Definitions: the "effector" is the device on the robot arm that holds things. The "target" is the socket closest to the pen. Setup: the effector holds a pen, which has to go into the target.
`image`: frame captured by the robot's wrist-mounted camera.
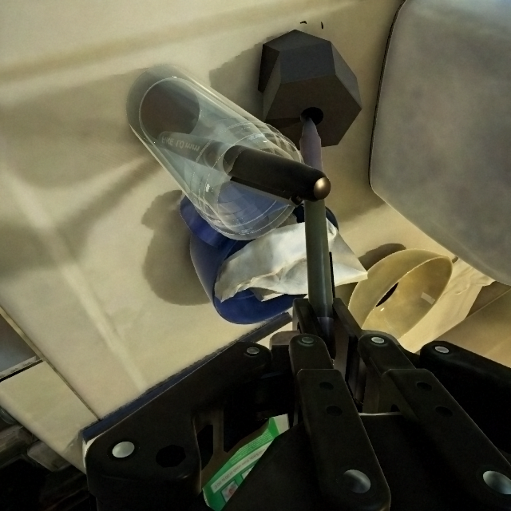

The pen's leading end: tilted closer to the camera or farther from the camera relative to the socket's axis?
closer

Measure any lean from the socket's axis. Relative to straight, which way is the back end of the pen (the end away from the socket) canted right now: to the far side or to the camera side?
Far side

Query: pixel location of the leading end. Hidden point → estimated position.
[308, 119]

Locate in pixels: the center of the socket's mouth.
[311, 116]

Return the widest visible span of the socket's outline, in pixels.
24 px

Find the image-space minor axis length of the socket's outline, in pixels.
19 px

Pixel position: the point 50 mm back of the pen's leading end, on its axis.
[313, 192]

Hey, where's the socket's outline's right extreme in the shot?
[323, 115]

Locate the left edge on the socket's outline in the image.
[300, 118]

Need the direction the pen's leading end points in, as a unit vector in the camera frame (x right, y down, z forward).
[0.02, -0.89, 0.46]

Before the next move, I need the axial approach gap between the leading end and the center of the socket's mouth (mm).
2 mm

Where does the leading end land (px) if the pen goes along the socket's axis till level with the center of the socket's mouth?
[308, 117]

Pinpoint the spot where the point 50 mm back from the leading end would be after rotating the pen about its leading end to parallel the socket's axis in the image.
[314, 188]

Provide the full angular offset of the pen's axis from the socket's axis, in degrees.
3.6°
